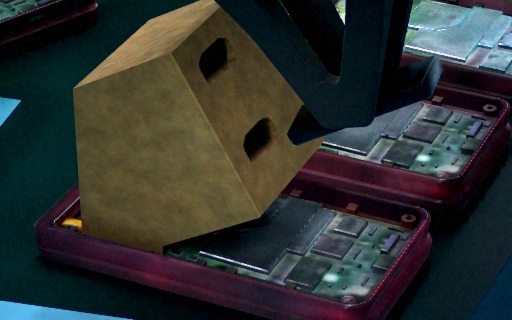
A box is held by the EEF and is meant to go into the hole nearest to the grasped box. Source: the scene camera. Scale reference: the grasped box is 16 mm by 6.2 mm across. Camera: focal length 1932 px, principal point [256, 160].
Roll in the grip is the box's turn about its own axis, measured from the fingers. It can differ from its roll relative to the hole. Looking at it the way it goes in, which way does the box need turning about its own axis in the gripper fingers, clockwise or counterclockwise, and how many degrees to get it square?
7° clockwise
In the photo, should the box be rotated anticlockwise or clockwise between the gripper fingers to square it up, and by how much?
It should be rotated 7° clockwise between the fingers.
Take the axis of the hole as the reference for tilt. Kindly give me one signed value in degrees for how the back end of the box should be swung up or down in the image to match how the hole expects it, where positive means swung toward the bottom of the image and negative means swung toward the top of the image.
+2°
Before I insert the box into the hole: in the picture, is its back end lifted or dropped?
Lifted
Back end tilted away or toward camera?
away
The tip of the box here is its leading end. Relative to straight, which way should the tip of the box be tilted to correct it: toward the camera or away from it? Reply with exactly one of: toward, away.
away
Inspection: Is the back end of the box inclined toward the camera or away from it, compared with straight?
The back end is inclined 3° away from the camera.
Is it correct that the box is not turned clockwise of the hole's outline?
Yes
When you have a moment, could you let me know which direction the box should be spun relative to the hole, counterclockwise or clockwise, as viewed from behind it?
Clockwise
